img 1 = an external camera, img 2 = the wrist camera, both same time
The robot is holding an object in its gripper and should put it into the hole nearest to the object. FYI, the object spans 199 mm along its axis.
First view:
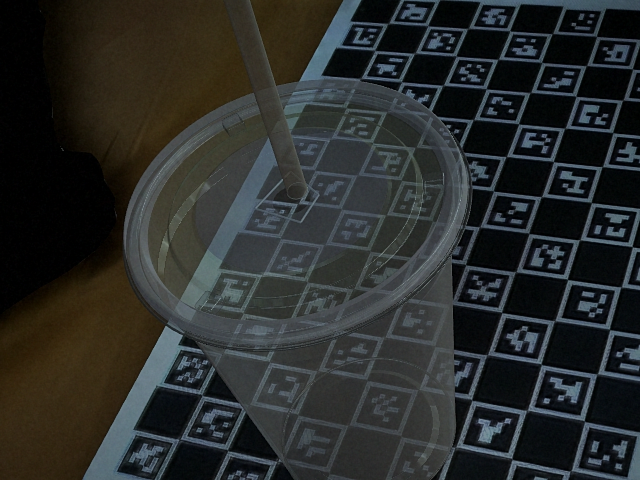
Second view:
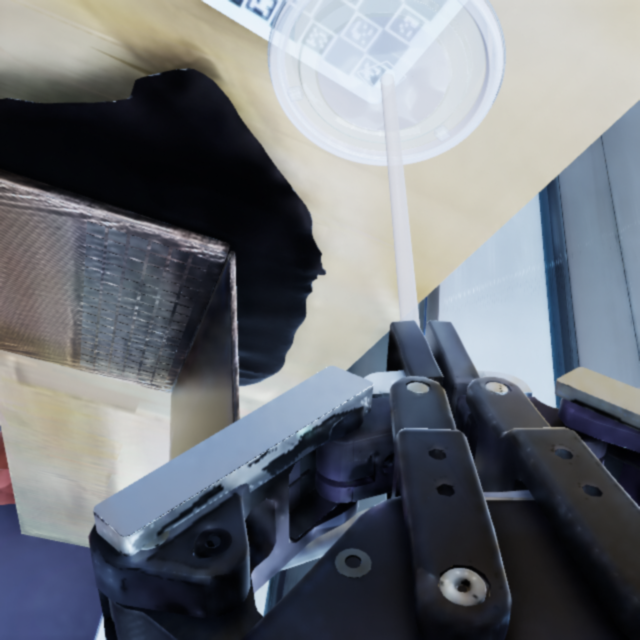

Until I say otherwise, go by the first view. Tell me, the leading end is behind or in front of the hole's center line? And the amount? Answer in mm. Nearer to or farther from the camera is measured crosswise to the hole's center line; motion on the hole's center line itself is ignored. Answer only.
3 mm in front

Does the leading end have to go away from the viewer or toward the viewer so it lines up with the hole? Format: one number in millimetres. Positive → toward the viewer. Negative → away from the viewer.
-3

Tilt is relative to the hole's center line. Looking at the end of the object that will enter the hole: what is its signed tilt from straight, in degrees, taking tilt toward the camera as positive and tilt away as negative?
-7.3°

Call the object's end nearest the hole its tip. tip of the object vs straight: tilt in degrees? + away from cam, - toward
+7.3°
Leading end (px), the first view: [297, 191]
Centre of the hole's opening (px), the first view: [286, 196]
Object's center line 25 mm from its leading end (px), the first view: [279, 134]
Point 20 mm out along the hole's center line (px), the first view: [270, 146]
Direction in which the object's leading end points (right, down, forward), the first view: [0.17, 0.56, 0.81]
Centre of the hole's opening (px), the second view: [379, 80]
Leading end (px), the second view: [387, 79]
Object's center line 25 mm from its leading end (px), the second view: [390, 118]
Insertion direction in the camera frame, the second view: [0.13, -0.84, 0.53]
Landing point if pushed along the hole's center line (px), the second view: [387, 73]
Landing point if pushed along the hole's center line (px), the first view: [300, 201]

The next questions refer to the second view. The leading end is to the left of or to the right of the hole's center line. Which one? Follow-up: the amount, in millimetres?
3 mm right
